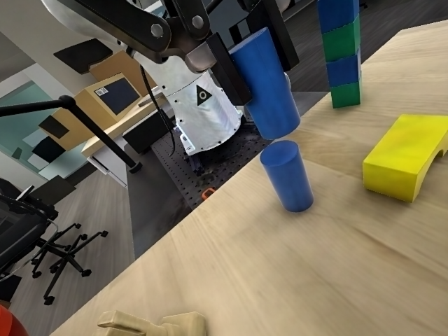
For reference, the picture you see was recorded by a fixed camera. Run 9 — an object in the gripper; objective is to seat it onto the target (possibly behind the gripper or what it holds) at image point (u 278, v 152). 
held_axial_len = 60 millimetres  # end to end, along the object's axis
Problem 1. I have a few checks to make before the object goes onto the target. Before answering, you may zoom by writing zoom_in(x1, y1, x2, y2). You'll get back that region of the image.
zoom_in(200, 0, 380, 180)
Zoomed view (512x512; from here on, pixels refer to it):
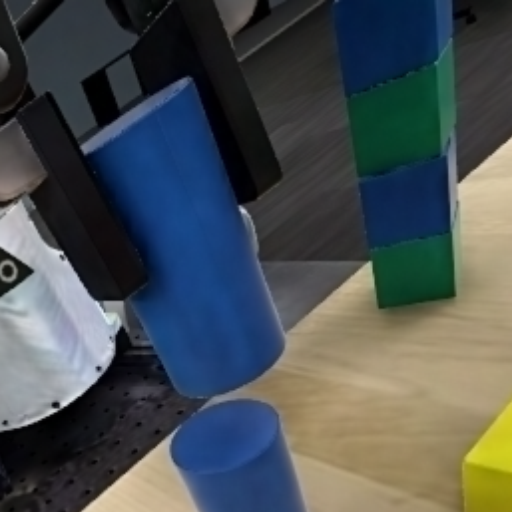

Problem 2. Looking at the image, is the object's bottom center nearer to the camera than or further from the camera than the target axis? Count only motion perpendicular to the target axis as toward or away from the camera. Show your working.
Bottom at [227, 362], target at [221, 433]
Gap along the axis ≈ 14.7 mm
Pushed straight on, it lands at [243, 405]
Its miss has a component of 18.3 px further from the camera
Scale that way ≈ 2.18 px/mm
Offset = 18.3 / 2.18 = 8.4 mm
Answer: Further

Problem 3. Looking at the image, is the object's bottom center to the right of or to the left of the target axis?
Right
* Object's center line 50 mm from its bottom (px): [142, 169]
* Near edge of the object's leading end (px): [239, 389]
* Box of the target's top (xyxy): [168, 397, 278, 472]
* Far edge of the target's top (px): [212, 403]
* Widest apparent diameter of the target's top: 116 px
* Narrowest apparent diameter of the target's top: 67 px
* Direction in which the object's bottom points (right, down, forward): [0.51, 0.69, 0.51]
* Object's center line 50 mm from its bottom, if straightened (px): [157, 162]
